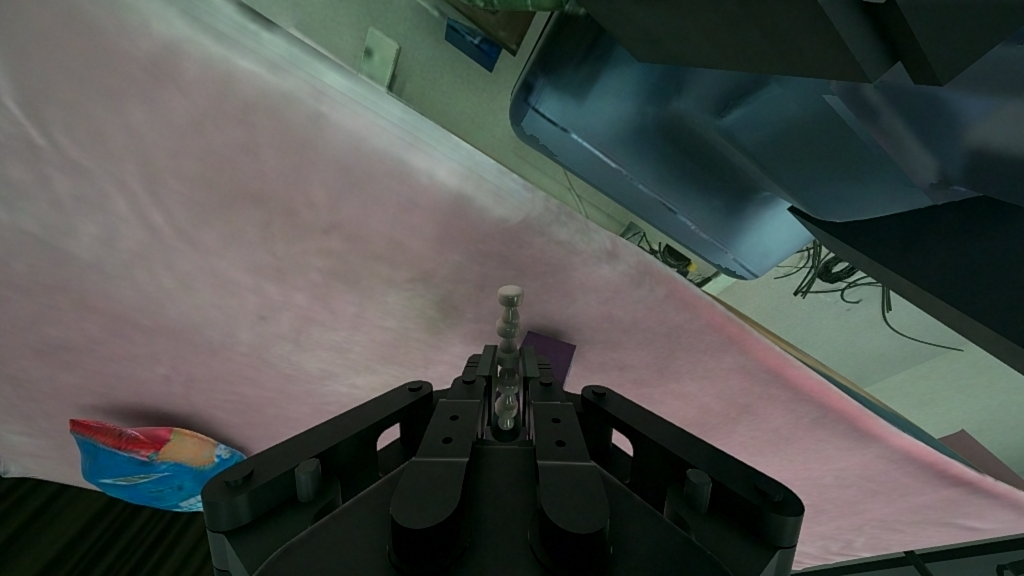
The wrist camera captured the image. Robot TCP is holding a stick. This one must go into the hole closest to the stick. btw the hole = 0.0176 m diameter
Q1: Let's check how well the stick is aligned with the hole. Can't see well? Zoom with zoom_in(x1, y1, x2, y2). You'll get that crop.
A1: zoom_in(460, 350, 570, 460)
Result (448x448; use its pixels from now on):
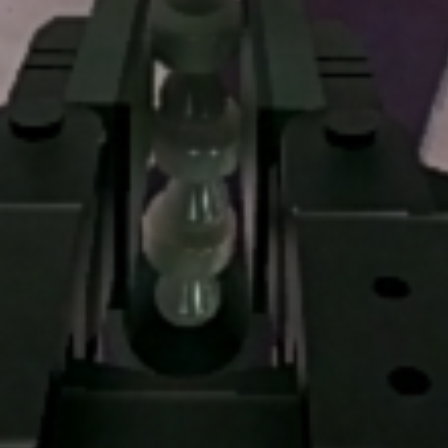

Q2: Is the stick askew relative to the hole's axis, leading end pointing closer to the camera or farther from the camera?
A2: Closer

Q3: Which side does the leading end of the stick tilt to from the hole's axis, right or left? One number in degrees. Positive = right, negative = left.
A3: 0

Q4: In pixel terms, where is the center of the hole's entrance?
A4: [185, 314]

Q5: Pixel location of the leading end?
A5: [187, 304]

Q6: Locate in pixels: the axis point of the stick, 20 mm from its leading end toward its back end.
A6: [189, 192]

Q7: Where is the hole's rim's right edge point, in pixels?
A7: [249, 315]

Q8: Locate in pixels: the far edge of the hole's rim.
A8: [186, 254]

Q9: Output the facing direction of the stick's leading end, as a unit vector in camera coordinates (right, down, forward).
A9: [-0.02, 0.92, 0.40]

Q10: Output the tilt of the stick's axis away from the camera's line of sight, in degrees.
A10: 42

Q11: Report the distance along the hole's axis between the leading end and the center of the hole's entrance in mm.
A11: 3.2 mm

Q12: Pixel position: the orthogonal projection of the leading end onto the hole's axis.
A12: [186, 303]
